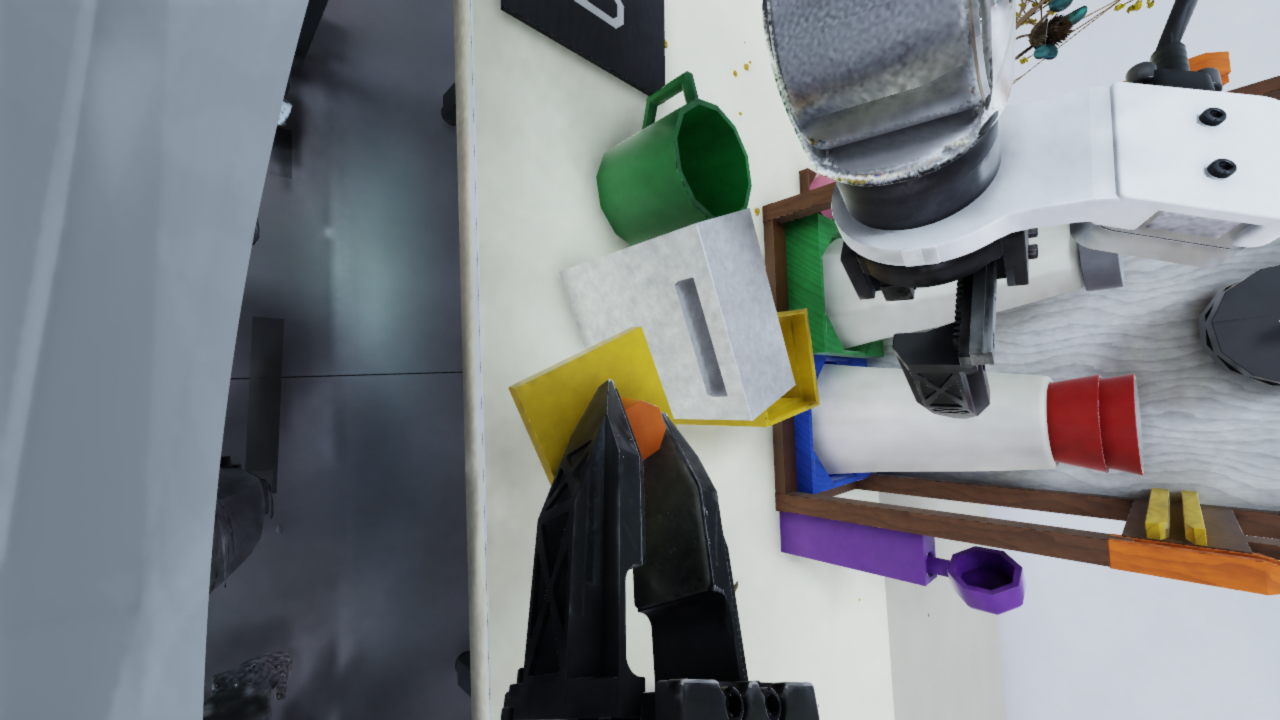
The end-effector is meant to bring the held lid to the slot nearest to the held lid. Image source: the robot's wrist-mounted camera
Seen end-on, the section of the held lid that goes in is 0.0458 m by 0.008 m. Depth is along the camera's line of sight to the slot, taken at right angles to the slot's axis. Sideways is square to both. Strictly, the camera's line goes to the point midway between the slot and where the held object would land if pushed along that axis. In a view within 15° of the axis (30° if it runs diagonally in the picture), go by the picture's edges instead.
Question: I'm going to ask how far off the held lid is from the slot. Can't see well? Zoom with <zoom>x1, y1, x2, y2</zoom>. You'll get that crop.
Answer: <zoom>490, 230, 800, 540</zoom>
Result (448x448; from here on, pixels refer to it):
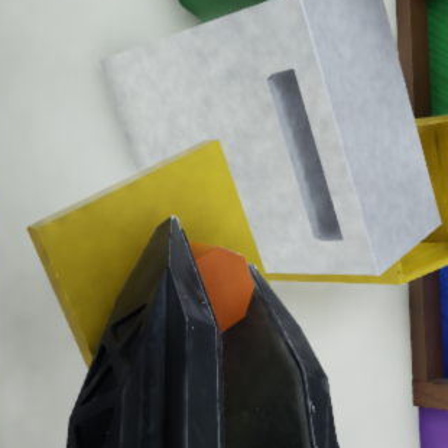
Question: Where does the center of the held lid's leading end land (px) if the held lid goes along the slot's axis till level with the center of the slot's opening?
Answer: (320, 182)
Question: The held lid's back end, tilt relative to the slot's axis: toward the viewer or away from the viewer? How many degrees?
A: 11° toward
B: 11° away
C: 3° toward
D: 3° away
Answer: B
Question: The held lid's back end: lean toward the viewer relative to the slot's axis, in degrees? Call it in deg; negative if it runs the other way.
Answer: -11
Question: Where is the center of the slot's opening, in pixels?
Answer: (304, 158)
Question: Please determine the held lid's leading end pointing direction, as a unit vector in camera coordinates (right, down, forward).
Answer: [0.76, -0.41, 0.50]
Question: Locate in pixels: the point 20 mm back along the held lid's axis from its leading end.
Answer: (174, 270)
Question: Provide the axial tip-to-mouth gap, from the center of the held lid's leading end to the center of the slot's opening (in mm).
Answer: 32.4
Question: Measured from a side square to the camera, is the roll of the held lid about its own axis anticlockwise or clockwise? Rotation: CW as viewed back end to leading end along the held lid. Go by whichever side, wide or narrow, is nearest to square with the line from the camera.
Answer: Clockwise
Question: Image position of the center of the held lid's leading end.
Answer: (241, 230)
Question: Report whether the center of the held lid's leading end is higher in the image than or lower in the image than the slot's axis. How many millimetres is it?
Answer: 7.7 mm lower
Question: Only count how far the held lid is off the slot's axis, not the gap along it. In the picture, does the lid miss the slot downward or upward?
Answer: It misses downward in the picture.
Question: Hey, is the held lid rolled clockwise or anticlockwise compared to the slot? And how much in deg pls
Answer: 1° clockwise
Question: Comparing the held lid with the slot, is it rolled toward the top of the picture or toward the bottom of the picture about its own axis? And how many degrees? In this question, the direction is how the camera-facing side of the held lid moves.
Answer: 1° down
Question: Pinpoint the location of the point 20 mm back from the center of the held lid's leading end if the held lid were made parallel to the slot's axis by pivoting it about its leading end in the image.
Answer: (182, 266)
